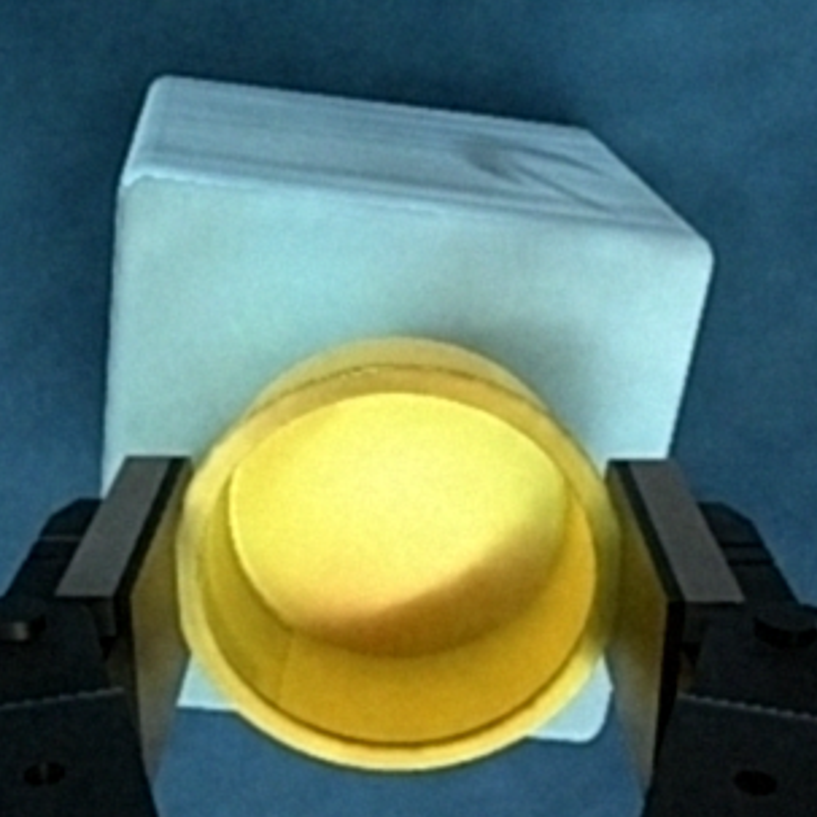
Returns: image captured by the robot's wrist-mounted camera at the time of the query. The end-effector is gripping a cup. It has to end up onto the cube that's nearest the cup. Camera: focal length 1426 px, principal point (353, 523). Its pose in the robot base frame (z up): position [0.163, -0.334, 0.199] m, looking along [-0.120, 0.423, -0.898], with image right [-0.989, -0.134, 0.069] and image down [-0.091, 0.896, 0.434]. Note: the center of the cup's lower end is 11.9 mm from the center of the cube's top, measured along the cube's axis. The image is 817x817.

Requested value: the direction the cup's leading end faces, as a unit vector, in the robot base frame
[-0.10, 0.00, -1.00]

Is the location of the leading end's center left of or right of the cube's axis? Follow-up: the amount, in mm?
1 mm right

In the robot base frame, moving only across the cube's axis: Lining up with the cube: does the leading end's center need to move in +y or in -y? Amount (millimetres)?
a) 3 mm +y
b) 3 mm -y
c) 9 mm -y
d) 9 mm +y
a

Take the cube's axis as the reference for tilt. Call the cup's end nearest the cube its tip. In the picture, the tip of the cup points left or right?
right

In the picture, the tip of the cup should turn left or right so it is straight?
left

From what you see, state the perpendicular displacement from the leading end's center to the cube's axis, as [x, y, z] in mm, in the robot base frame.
[-0.5, 3.3, 0.0]

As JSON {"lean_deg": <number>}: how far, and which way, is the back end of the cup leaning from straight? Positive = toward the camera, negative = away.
{"lean_deg": 2}

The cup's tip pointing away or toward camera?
away

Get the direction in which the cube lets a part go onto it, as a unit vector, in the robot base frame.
[0.00, 0.00, -1.00]

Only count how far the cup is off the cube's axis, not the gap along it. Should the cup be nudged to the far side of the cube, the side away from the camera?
Yes

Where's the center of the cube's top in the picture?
(387, 490)

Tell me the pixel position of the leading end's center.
(396, 507)

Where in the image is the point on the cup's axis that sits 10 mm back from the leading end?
(396, 545)

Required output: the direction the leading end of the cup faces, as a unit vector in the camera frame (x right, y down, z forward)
[0.03, -0.43, 0.90]

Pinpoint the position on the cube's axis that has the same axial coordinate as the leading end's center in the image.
(396, 532)

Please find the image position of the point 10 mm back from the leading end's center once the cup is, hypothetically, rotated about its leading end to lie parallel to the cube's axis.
(405, 546)

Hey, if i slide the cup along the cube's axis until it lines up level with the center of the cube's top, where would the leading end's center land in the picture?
(387, 466)
